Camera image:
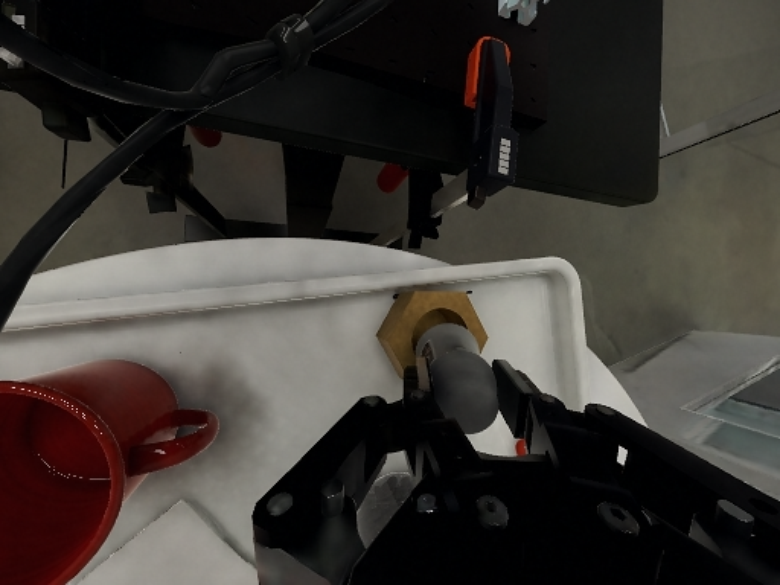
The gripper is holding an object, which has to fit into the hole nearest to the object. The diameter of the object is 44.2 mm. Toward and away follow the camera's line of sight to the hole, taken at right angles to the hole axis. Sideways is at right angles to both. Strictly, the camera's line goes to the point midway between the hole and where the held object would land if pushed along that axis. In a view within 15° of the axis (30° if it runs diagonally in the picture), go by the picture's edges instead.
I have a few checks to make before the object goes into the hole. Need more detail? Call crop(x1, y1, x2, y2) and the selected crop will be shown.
crop(350, 230, 570, 450)
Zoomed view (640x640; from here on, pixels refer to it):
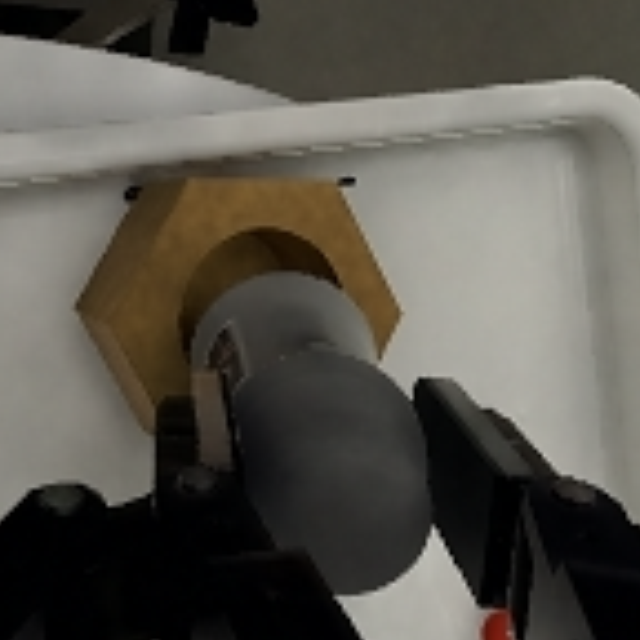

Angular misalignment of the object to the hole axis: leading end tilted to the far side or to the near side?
Far side

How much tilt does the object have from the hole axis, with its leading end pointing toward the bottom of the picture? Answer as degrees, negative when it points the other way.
-16.7

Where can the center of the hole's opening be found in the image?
[265, 319]

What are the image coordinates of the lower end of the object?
[281, 359]

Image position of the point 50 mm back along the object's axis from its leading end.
[323, 462]

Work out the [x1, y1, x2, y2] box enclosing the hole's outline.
[179, 227, 346, 411]

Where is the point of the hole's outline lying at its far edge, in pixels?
[341, 346]

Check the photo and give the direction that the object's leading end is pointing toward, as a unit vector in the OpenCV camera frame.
[0.04, -0.17, 0.98]

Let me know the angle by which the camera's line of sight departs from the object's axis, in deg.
23.2 degrees

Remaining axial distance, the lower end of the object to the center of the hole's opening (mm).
10 mm
